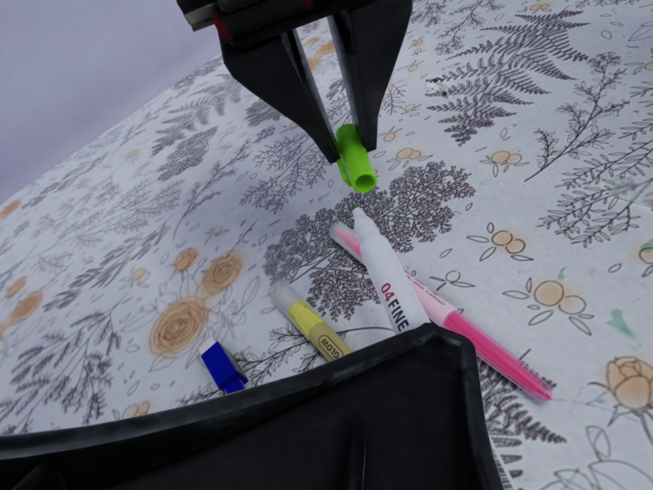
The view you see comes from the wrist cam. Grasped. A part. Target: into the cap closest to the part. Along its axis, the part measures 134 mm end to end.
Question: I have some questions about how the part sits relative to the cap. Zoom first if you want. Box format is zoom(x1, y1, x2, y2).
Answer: zoom(240, 130, 420, 310)
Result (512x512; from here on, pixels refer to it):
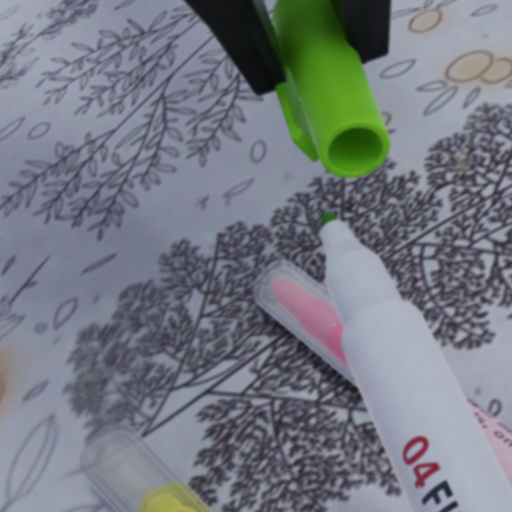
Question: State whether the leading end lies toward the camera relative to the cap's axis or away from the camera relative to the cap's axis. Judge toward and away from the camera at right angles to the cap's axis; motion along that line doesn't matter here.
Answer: Toward
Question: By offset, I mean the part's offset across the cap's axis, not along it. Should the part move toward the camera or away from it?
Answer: away
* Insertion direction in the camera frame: [-0.14, -0.70, 0.70]
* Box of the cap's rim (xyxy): [328, 127, 381, 172]
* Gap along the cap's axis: 26.3 mm
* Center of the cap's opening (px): (355, 150)
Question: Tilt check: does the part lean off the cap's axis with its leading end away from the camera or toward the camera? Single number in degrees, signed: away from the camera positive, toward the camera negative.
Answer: 1
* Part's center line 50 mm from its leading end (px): (463, 504)
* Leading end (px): (325, 214)
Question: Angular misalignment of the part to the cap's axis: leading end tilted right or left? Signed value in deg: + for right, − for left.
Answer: -6
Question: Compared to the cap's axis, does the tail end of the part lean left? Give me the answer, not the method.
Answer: No
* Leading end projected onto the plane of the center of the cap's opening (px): (292, 101)
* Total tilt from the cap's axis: 6 degrees
